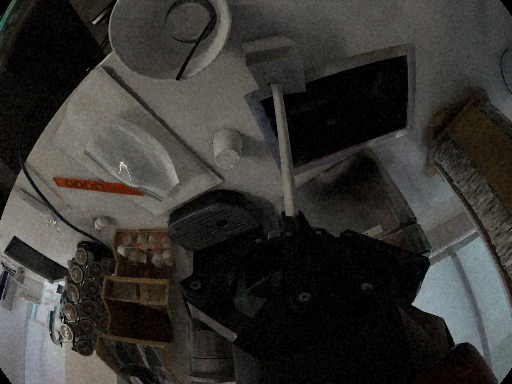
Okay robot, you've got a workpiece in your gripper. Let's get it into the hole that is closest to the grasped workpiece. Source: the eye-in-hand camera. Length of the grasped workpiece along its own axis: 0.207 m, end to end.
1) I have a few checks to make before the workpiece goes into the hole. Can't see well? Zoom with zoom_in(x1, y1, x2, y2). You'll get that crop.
zoom_in(240, 40, 340, 140)
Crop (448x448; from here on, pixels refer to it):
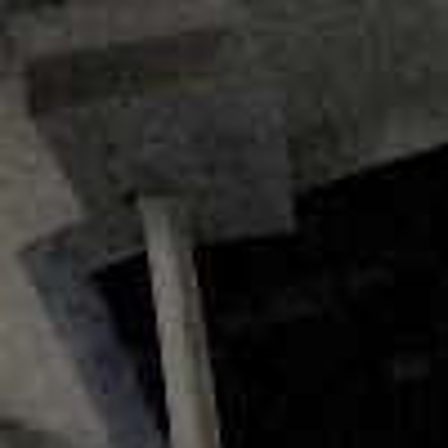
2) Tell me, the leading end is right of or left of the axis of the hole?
Right
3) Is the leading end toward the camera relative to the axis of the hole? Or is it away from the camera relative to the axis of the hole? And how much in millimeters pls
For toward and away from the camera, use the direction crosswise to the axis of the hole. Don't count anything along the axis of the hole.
Unclear from this view: somewhere between 7.0 mm toward and 3.0 mm away. A closer look or another angle would help.
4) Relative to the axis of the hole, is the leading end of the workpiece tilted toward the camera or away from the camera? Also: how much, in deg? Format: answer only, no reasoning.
Away, 20°
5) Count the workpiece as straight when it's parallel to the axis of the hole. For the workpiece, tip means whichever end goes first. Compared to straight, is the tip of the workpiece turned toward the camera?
No
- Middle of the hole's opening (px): (135, 198)
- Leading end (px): (161, 197)
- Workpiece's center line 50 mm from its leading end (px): (185, 348)
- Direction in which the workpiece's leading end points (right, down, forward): [-0.04, -0.93, 0.35]
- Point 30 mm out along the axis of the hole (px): (147, 306)
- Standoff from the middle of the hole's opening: 2.3 mm
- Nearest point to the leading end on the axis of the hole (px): (136, 206)
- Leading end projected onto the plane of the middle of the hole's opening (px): (160, 189)
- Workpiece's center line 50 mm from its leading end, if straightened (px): (182, 387)
